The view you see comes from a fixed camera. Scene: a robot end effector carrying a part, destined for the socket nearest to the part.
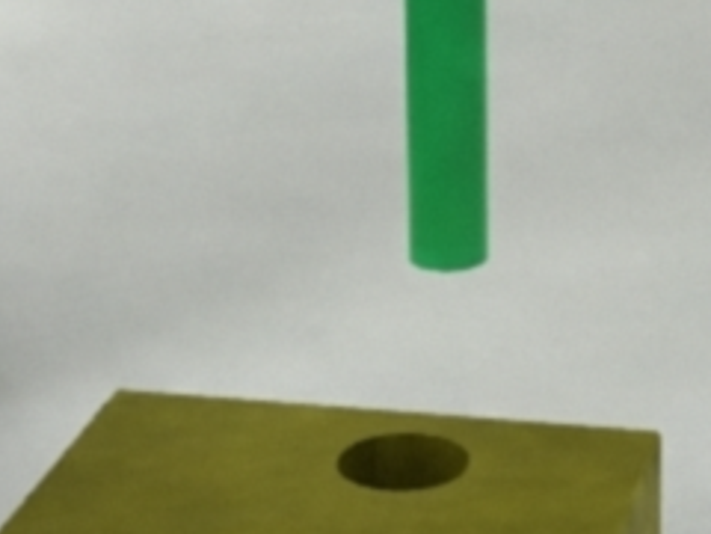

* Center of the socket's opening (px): (403, 461)
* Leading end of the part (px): (448, 256)
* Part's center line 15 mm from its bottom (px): (446, 102)
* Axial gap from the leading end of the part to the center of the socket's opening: 20.4 mm
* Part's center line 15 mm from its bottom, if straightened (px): (446, 102)
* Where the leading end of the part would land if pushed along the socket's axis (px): (451, 456)
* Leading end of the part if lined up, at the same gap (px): (398, 261)
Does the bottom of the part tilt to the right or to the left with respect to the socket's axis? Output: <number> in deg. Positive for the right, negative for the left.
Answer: 0
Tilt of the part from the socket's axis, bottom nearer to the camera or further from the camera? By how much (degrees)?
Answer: 1° further
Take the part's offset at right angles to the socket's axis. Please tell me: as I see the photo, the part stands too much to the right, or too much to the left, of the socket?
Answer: Too much to the right
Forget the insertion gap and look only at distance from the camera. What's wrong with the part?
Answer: Too far from the camera.
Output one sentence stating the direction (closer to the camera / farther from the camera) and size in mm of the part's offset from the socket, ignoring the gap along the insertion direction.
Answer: The part is 1.0 mm farther from the camera.
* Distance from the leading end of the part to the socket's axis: 4.8 mm
